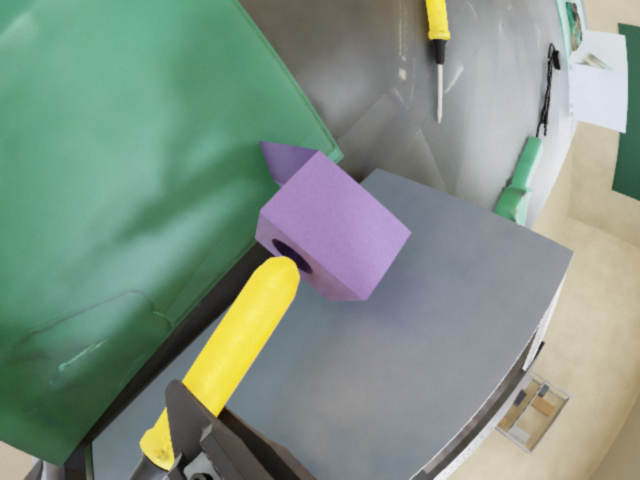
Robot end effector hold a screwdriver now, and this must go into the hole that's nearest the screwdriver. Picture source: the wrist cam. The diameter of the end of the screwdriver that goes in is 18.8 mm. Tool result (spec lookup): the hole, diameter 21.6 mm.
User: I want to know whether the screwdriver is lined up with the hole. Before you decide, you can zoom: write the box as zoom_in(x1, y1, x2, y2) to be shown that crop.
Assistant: zoom_in(180, 210, 360, 390)
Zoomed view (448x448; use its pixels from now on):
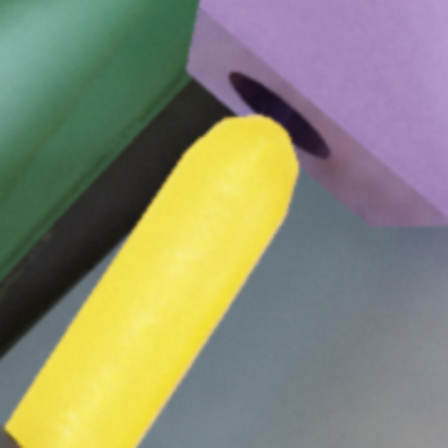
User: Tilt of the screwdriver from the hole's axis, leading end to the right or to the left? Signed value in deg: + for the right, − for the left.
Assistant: -5
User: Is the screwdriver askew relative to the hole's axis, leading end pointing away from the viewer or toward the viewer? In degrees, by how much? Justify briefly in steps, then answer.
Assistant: If it were straight, the screwdriver would be seen about 78° from end-on
It's seen about 70° from end-on
Its back end leans 78 - 70 = 8° toward the viewer, so its leading end points away from the viewer
=> 8° away
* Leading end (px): (272, 128)
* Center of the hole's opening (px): (278, 116)
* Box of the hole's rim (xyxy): [227, 71, 331, 158]
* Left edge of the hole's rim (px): (228, 73)
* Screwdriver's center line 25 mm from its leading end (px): (186, 253)
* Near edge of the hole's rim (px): (289, 103)
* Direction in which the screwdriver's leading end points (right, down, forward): [0.49, -0.74, 0.46]
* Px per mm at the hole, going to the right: 6.0
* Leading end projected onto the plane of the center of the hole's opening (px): (281, 118)
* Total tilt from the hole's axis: 10°
